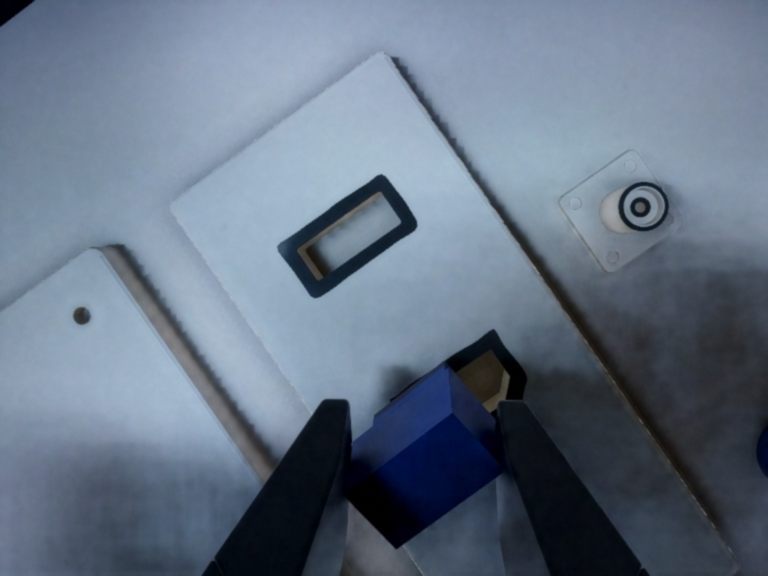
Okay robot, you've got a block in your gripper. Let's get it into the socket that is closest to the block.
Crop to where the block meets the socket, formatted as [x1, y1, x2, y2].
[310, 276, 610, 576]
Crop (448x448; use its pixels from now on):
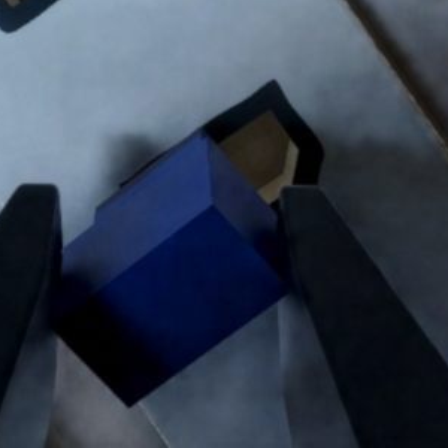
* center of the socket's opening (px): (231, 183)
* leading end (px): (168, 191)
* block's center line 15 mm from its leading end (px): (168, 251)
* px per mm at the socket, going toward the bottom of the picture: 8.0
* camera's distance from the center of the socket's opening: 14.0 cm
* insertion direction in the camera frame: [0.06, -0.05, 1.00]
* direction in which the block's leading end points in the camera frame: [0.05, -0.28, 0.96]
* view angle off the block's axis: 25°
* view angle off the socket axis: 11°
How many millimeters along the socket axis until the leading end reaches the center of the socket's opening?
Unclear when looking along the axis: about 0 to 13 mm. A look from the side would help.
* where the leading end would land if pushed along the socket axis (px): (168, 183)
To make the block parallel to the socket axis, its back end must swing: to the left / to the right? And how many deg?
1° left
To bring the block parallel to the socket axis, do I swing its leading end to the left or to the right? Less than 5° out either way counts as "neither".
neither
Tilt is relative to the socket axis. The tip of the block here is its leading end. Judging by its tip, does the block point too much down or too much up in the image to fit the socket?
up
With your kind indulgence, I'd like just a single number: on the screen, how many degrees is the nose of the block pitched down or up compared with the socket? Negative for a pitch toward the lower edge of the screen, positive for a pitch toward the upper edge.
+14°
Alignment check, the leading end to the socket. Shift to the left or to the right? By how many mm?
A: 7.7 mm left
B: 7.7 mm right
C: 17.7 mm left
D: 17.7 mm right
B
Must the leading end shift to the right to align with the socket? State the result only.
yes
